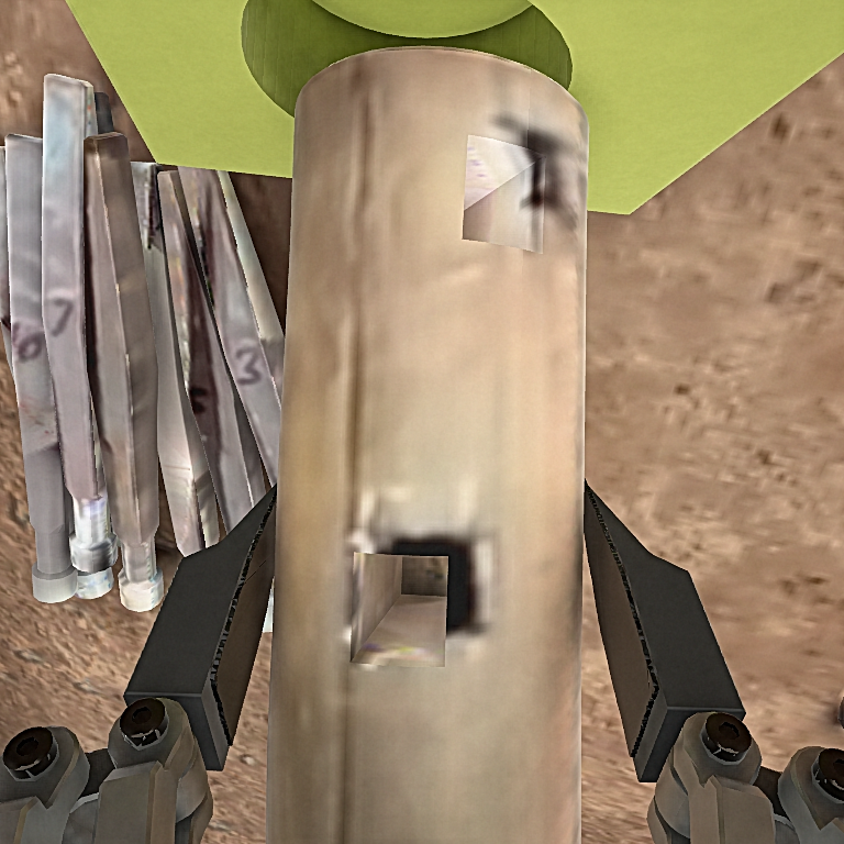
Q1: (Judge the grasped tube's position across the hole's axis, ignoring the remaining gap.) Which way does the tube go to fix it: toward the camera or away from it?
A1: Toward the camera, 14 mm.

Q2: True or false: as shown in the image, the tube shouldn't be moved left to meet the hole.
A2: False

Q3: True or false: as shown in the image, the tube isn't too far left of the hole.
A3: True
